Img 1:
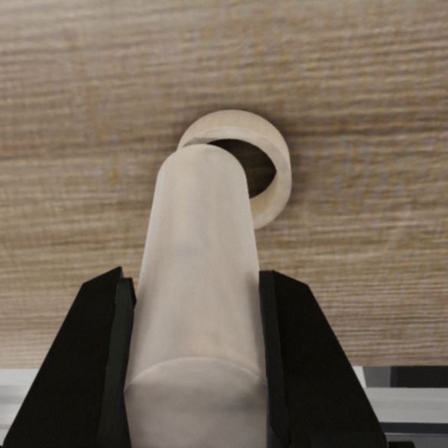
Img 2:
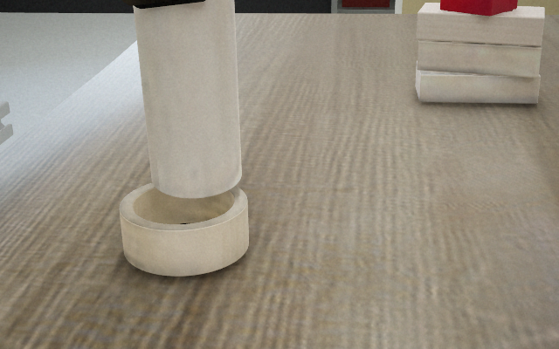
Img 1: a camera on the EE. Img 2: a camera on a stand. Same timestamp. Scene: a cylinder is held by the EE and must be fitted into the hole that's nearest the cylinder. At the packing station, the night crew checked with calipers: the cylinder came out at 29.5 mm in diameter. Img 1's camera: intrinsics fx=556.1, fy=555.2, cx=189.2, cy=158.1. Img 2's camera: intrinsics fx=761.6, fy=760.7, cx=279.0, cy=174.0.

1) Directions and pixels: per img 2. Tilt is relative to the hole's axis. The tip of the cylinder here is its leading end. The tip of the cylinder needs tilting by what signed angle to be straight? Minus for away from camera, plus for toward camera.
+6°
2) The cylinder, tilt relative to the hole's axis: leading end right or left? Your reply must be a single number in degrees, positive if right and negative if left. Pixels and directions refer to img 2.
1
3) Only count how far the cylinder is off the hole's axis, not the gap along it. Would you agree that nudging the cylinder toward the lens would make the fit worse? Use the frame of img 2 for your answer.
No
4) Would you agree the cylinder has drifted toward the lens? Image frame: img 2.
No
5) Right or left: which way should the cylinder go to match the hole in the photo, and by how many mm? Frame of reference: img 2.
Left, 5 mm
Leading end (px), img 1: [201, 184]
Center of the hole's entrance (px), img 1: [229, 183]
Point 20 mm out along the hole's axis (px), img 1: [226, 214]
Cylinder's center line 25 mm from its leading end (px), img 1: [201, 224]
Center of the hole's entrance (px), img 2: [183, 201]
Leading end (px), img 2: [197, 176]
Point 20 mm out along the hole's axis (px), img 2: [179, 143]
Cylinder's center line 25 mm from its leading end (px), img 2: [191, 106]
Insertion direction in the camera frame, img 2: [0.02, 0.92, 0.39]
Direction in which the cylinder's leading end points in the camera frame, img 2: [0.01, 0.88, 0.47]
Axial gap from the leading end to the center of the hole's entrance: 5 mm
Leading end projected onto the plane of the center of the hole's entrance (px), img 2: [197, 190]
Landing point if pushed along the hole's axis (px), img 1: [203, 177]
